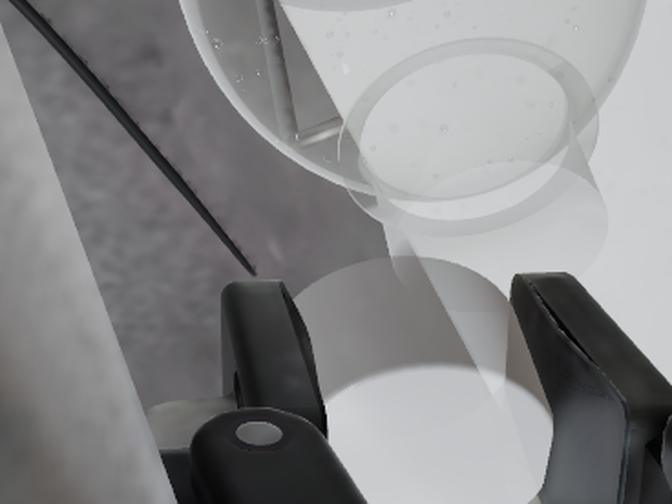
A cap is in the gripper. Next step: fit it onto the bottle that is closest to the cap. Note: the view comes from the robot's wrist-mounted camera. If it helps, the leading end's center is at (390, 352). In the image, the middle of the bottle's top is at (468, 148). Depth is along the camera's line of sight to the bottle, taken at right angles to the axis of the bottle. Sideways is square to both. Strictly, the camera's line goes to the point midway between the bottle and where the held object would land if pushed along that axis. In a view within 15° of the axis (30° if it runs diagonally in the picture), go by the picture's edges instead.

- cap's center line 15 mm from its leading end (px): (414, 445)
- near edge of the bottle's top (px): (445, 52)
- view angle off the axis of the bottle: 42 degrees
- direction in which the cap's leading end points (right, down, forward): [0.05, -0.60, 0.80]
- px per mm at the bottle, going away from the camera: 5.6
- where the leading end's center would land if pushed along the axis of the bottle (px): (353, 184)
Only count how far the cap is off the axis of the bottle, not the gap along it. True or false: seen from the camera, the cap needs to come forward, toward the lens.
True
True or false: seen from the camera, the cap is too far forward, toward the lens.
False
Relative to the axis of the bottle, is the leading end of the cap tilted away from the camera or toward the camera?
away
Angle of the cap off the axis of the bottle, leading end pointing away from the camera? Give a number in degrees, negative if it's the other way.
+5
